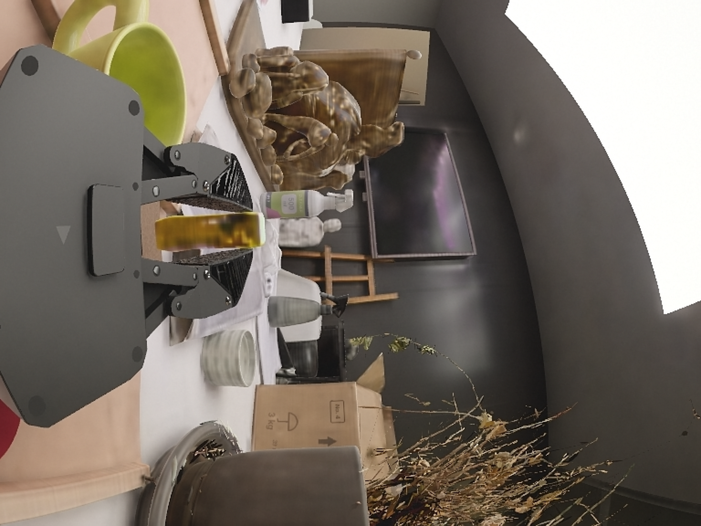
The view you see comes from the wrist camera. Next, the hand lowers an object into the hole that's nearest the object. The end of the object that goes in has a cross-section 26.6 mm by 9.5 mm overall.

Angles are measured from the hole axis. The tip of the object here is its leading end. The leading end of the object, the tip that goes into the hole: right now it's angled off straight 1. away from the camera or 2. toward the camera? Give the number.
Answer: 1

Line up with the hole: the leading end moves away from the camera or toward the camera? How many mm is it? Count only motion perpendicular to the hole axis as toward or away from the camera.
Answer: Toward, 2 mm

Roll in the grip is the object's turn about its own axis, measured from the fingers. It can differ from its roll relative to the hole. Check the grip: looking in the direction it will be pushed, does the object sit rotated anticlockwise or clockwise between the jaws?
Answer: It sits rotated anticlockwise between the jaws.

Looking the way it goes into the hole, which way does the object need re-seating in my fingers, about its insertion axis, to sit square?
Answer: Clockwise

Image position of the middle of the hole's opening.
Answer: (136, 237)

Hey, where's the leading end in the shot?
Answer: (158, 234)

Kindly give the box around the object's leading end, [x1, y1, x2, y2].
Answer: [153, 220, 163, 250]

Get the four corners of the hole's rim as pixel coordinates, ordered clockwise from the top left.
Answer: (130, 217), (140, 218), (142, 256), (132, 258)

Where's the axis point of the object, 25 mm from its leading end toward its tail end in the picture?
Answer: (181, 233)

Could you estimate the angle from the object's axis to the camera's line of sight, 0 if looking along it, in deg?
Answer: 46 degrees

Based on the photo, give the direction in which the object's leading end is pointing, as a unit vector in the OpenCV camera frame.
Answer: [-0.99, 0.00, 0.14]

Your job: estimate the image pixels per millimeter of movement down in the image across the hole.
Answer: 1.3

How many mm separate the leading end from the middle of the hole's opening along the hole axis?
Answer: 21 mm

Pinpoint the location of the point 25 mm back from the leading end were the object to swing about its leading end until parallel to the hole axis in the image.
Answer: (185, 232)

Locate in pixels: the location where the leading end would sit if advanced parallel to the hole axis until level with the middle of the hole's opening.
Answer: (137, 236)
